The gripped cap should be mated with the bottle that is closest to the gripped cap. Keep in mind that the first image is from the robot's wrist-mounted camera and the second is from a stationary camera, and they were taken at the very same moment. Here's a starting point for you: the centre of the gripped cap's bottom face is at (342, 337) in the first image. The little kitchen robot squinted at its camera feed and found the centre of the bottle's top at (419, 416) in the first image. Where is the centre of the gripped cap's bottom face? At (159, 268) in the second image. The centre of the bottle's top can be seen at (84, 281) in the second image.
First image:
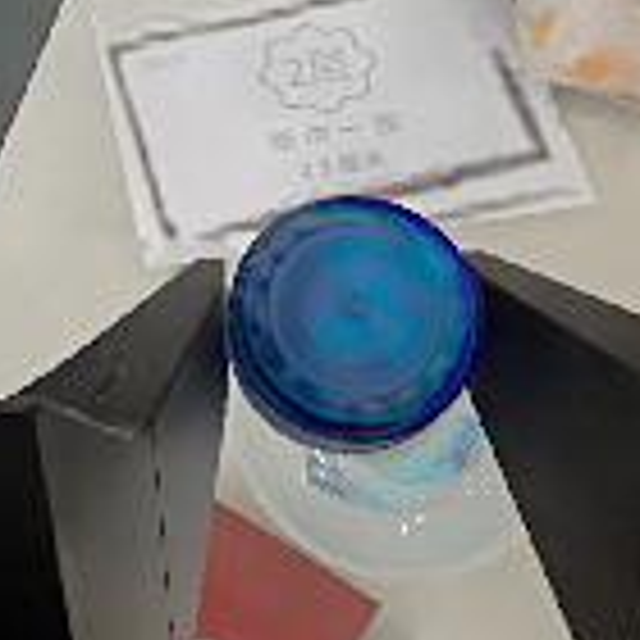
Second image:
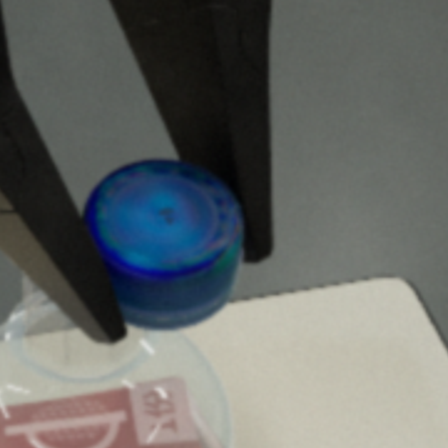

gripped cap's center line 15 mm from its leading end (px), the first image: (356, 309)
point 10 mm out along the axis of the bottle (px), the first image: (427, 423)
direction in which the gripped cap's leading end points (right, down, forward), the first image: [0.01, 0.34, 0.94]
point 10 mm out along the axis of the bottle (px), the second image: (83, 241)
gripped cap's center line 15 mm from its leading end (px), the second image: (163, 218)
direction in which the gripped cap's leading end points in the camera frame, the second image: [-0.04, 0.51, 0.86]
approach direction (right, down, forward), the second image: [-0.01, 0.70, 0.72]
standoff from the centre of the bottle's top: 6.0 mm
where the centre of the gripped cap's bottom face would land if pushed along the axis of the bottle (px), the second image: (159, 292)
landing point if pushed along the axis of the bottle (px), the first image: (341, 337)

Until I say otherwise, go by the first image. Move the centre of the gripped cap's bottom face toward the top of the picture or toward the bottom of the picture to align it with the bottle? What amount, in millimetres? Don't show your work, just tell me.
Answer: down, 11.4 mm

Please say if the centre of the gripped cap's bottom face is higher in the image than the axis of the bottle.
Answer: yes

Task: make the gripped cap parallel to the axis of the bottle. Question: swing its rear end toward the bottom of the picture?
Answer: yes

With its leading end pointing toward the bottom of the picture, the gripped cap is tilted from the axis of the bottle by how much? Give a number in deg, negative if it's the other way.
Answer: 12

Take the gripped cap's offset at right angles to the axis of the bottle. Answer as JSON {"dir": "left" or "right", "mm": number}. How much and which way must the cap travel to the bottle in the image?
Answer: {"dir": "right", "mm": 10.9}

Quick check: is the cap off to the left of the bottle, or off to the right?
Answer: It's off to the left.

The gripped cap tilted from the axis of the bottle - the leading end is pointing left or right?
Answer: left

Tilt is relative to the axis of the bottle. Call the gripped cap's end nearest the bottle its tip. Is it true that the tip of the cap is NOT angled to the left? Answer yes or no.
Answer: no

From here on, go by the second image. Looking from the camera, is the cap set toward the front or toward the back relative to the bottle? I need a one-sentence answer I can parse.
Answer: It is set toward the front.
